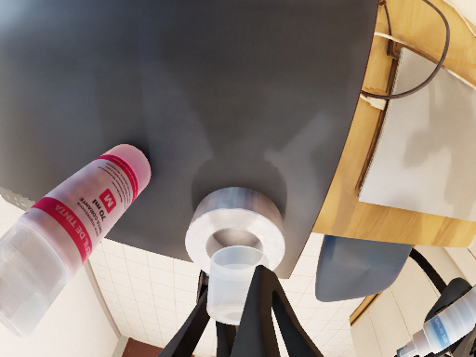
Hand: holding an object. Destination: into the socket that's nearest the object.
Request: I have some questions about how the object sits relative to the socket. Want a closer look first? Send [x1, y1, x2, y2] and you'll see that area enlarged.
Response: [180, 190, 330, 340]
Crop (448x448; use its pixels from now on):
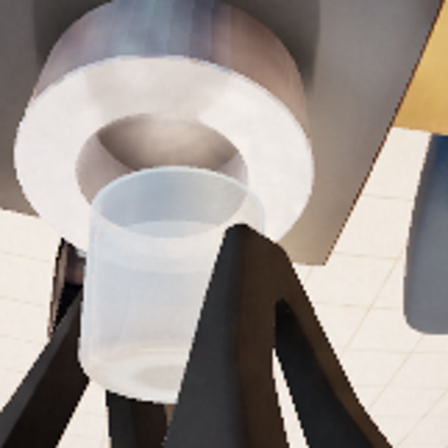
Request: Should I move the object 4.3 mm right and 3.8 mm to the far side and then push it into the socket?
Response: Not yet. That move goes the wrong way. Swing the object's rear end 4° left and 10° to the near side, pivoting on its leading end. Move the object 4.3 mm left and 3.8 mm to the far side. Then push it straight in.
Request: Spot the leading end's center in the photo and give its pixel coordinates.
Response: [177, 218]
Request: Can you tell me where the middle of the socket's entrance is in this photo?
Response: [161, 180]
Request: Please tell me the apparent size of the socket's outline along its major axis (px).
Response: 174
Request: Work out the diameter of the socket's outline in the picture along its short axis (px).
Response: 124
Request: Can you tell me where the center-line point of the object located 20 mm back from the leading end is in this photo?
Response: [175, 304]
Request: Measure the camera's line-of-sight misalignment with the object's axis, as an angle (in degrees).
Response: 56
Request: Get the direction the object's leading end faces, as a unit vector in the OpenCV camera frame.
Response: [0.03, -0.58, 0.81]
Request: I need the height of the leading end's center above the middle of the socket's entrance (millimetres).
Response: 14.6
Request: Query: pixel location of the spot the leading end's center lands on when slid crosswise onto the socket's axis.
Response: [155, 227]
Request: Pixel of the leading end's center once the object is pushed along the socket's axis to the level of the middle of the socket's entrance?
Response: [182, 170]
